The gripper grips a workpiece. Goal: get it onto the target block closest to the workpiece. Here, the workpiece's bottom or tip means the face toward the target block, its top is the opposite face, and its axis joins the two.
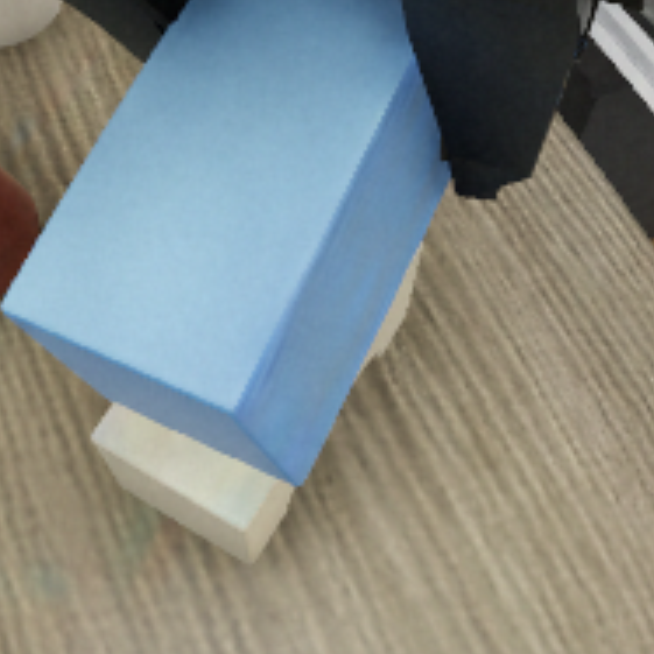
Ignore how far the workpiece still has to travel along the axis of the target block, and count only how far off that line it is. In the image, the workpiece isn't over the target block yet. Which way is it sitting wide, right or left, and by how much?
Right, 6.1 mm

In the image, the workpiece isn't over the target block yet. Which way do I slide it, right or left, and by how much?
Left, 6.1 mm

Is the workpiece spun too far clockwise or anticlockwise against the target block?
anticlockwise

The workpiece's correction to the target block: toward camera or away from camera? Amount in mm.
Away from camera, 3.5 mm.

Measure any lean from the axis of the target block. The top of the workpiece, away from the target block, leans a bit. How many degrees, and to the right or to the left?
14° to the left

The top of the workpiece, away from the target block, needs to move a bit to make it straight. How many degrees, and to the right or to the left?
14° to the right
